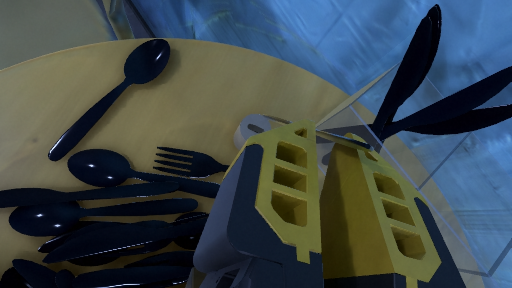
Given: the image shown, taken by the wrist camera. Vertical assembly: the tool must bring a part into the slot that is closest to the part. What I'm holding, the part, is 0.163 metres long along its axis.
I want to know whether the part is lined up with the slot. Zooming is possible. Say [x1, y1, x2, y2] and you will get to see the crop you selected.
[210, 50, 310, 150]
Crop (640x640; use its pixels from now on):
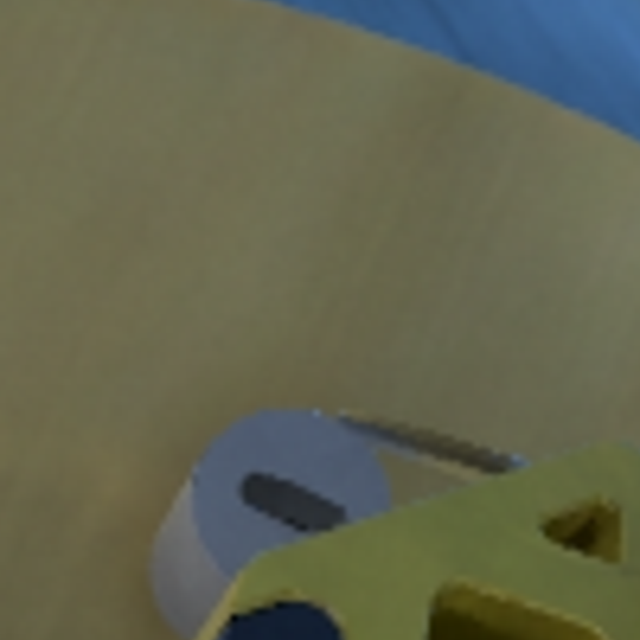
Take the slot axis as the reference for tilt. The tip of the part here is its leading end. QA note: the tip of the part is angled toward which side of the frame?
Right
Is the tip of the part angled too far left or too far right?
Too far right
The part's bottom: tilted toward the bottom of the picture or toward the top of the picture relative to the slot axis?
Up
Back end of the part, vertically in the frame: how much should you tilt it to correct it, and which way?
22°, up
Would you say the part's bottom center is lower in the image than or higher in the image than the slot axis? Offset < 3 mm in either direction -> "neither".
Higher
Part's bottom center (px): (369, 431)
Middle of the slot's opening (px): (294, 505)
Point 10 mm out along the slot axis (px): (311, 484)
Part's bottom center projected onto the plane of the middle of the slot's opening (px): (333, 475)
